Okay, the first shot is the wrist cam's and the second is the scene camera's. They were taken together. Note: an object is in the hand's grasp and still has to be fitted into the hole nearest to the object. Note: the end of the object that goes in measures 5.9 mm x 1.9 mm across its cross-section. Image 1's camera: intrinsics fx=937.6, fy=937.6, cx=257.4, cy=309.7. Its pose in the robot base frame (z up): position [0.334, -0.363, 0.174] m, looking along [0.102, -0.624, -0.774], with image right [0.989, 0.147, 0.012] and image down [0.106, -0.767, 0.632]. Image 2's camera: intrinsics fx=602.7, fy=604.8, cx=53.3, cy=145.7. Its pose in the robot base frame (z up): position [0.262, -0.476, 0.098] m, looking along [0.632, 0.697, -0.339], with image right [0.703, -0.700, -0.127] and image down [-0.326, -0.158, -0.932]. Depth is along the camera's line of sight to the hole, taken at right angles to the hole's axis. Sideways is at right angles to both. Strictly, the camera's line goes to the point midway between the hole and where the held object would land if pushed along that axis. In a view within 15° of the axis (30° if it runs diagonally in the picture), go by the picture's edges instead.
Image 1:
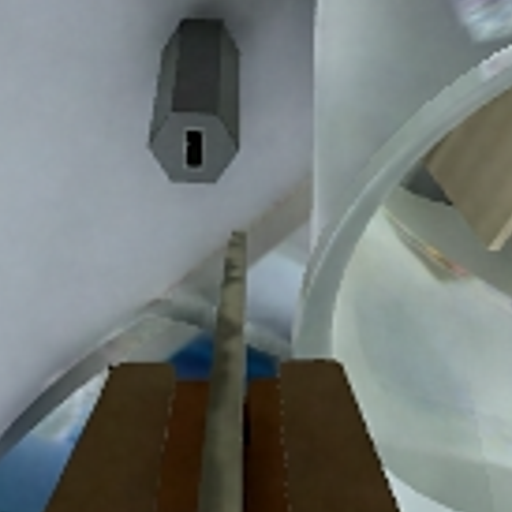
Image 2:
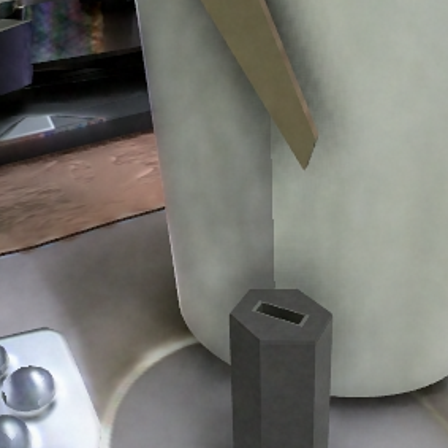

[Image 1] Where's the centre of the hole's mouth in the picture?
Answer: (193, 149)
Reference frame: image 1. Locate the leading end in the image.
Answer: (239, 233)
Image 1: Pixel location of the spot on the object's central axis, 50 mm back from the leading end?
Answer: (234, 339)
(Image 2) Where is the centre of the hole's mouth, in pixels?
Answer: (280, 313)
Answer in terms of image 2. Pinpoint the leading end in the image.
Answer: (309, 167)
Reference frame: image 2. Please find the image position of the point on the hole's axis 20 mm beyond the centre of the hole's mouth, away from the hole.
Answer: (280, 195)
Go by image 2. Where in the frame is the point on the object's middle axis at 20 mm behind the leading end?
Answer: (255, 44)
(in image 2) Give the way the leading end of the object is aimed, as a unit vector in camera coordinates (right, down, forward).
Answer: [0.43, 0.90, 0.08]
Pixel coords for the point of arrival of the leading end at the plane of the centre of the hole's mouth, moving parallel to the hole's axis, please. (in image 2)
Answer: (306, 291)
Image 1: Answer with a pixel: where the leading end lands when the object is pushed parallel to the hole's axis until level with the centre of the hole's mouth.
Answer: (239, 159)
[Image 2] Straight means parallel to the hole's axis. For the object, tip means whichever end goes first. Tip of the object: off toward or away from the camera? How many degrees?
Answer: Toward, 7°
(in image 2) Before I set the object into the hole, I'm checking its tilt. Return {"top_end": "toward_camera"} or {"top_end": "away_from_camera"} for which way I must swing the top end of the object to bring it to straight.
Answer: {"top_end": "toward_camera"}
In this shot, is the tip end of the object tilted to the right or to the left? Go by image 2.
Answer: It's tilted to the right.
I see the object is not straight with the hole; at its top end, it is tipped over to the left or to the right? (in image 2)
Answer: It is tipped to the left.
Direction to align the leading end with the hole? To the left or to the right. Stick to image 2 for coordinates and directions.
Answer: Left
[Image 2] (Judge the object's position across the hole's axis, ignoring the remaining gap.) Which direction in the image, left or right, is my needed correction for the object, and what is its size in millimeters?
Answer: Left, 3.9 mm
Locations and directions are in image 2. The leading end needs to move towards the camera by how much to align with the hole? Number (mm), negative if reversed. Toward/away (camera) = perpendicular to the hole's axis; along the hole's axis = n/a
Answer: 6.6
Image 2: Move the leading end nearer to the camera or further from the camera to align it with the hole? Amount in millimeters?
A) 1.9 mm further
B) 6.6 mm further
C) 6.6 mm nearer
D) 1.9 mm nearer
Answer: C
